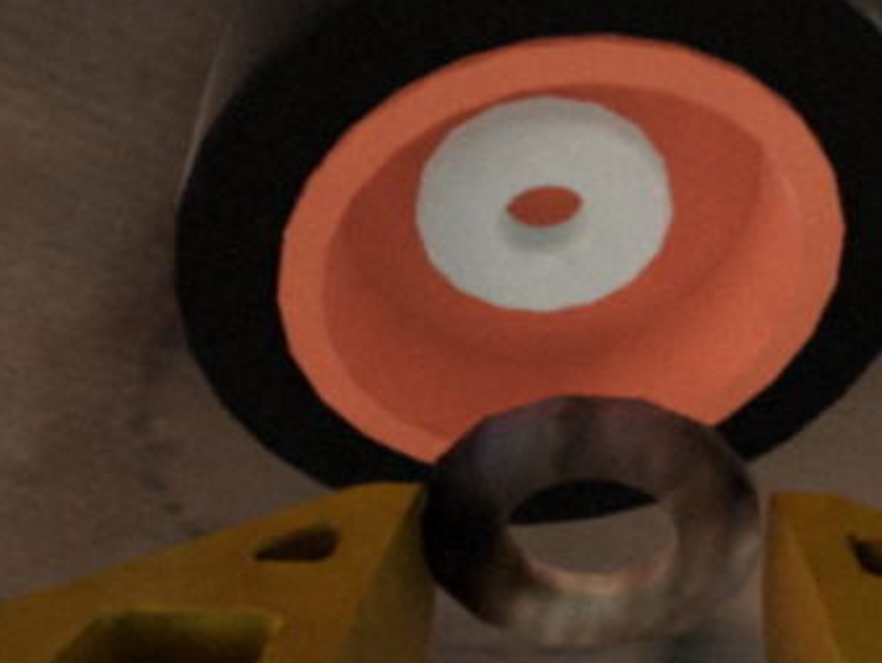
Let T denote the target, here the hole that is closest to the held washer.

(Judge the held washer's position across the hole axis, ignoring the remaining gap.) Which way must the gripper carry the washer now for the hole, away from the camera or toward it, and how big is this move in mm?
Toward the camera, 3.5 mm.

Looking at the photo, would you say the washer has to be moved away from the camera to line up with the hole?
No

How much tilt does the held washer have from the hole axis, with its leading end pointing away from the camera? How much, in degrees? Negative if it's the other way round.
7

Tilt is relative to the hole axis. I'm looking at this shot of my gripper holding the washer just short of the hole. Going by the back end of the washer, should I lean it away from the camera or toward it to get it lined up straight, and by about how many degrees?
Away from the camera, 7°

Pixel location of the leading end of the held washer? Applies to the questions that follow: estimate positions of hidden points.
(591, 518)

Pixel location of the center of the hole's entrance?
(562, 290)

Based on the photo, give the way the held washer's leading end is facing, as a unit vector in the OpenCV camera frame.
[0.02, -0.53, 0.85]

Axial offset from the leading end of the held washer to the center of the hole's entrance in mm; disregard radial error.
21.4 mm

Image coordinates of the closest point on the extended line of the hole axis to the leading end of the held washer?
(589, 490)

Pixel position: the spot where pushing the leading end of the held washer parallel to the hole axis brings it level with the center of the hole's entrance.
(565, 317)
